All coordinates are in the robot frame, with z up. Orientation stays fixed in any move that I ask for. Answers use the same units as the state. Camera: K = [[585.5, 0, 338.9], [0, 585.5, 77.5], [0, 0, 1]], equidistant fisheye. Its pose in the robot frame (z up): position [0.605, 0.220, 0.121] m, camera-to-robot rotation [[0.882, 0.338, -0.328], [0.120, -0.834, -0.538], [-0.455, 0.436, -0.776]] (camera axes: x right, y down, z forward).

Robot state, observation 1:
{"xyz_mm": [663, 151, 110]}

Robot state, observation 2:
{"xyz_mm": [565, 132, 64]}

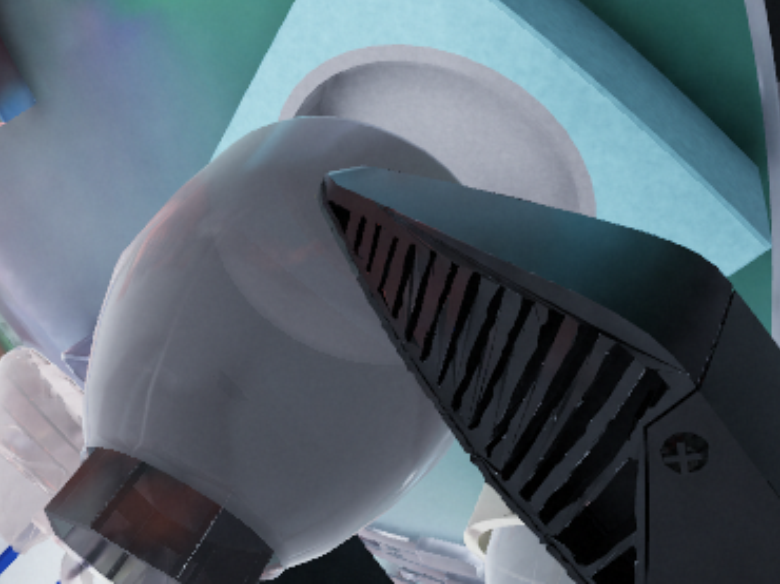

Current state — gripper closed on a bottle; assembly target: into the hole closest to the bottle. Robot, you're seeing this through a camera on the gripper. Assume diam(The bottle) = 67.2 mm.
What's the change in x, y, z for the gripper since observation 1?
[-98, -19, -46]
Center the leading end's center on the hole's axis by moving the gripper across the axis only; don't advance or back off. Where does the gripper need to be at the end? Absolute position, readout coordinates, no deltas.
[575, 141, 64]
